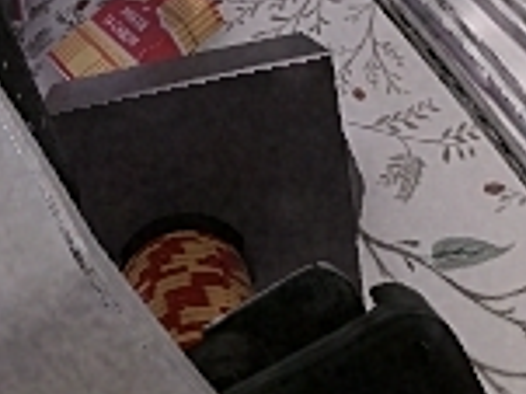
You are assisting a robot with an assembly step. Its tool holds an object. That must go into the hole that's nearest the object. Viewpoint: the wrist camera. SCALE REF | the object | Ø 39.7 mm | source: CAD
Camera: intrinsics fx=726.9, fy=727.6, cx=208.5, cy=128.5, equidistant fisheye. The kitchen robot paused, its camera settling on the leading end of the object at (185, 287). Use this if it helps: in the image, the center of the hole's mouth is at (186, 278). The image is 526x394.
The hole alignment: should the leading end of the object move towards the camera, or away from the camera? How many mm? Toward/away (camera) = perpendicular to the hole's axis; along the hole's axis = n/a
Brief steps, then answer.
Leading end at (185, 287), hole at (186, 278)
Gap along the axis ≈ 7.4 mm
Pushed straight in, it lands at (183, 276)
Its miss has a component of 1.7 px towards the camera
Scale that way ≈ 2.78 px/mm
Offset = 1.7 / 2.78 = 0.6 mm
Final answer: 0.6 mm away

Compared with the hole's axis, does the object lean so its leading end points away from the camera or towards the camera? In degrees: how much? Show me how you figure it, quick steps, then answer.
If it were straight, the object would be seen about 29° from end-on
It's seen about 32° from end-on
Its rear end leans 32 - 29 = 3° away from the camera, so its leading end points towards the camera
Final answer: 3° towards
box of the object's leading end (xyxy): [120, 230, 248, 339]
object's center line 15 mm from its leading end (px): (190, 314)
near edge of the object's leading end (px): (176, 231)
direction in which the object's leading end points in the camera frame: [-0.13, -0.33, 0.93]
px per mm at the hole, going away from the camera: 2.8
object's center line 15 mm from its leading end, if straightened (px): (188, 312)
